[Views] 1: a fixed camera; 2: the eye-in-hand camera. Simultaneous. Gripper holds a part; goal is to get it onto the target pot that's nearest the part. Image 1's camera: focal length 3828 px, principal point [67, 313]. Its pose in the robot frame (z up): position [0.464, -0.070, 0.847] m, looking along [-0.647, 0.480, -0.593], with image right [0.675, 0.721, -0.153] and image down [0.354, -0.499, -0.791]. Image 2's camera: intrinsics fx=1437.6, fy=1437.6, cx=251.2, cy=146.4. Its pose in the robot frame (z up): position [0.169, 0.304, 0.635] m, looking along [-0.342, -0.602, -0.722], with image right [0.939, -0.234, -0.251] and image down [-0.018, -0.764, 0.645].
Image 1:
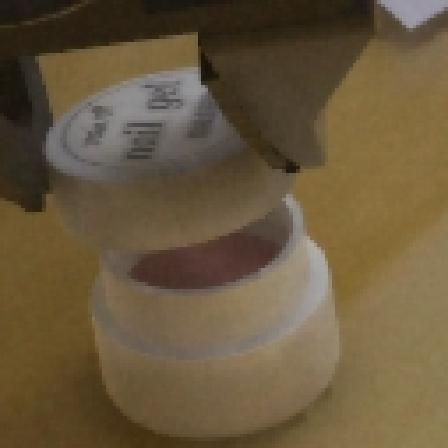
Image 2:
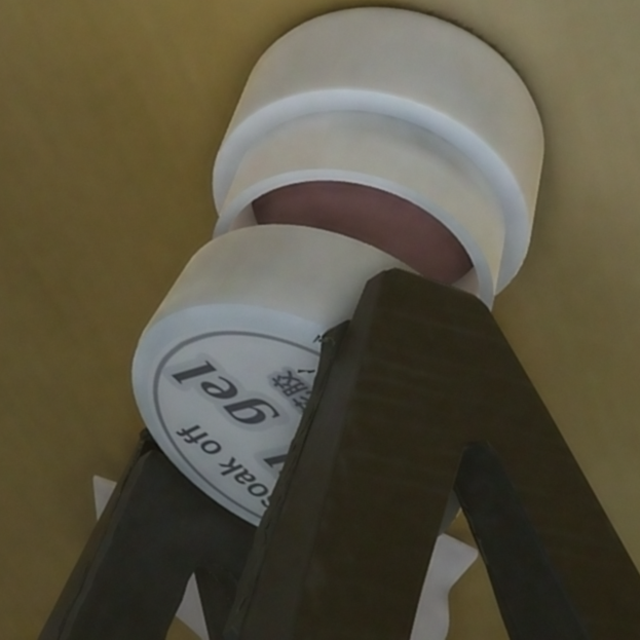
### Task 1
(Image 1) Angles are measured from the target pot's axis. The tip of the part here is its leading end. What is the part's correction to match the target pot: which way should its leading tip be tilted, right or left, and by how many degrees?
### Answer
Left, 3 degrees
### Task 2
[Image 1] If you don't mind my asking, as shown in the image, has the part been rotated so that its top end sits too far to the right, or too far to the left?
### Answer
Its top end sits 3° too far to the left.
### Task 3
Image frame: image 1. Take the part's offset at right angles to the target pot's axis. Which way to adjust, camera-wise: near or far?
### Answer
Far.
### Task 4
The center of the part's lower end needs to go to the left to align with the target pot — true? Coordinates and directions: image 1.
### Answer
no
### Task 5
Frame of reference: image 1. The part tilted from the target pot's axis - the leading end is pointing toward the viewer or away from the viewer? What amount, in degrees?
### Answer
toward, 9°
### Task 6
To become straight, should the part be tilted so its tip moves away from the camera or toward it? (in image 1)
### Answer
It should be tilted so its tip moves away from the camera.
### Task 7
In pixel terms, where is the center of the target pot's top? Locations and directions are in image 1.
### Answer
[200, 233]
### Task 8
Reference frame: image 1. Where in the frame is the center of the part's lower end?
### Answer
[177, 192]
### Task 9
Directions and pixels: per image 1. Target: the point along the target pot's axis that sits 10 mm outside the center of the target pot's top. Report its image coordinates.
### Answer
[190, 174]
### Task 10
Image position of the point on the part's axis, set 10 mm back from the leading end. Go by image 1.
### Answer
[163, 128]
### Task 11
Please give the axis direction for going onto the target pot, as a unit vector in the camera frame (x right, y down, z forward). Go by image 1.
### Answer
[0.15, 0.79, 0.59]
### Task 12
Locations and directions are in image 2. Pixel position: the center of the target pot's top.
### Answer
[349, 277]
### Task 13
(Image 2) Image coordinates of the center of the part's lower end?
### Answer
[333, 355]
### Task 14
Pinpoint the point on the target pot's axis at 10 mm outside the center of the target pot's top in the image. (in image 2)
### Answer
[328, 351]
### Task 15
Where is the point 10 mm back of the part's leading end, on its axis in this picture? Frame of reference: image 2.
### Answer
[294, 430]
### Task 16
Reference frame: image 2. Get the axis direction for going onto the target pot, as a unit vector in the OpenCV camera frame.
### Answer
[0.25, -0.65, 0.72]
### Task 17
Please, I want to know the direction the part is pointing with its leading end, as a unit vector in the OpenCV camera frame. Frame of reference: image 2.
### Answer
[0.40, -0.60, 0.69]
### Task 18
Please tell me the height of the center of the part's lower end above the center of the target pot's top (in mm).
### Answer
8.3 mm
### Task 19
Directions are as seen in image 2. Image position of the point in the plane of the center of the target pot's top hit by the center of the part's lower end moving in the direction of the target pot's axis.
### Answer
[350, 294]
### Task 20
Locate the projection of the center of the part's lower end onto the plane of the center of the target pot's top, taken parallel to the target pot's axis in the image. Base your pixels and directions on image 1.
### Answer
[185, 240]
